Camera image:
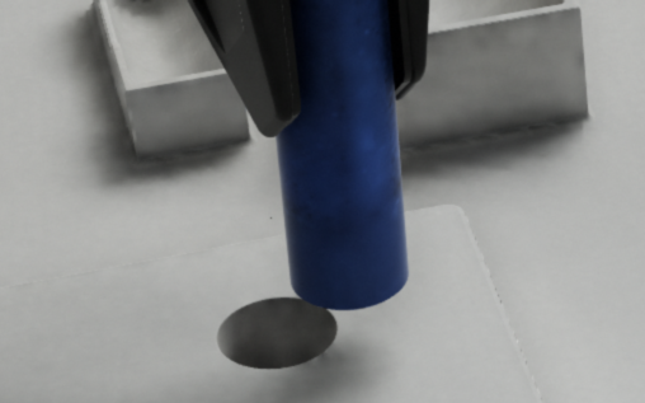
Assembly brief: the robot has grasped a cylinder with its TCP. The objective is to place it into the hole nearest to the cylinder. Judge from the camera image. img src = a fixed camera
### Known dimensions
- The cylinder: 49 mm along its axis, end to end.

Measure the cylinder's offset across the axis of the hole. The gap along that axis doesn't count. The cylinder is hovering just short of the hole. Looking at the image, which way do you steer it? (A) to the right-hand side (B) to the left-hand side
B
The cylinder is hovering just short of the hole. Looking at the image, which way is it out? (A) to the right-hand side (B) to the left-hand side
A
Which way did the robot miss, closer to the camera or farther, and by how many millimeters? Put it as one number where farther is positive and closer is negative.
-3.8 mm
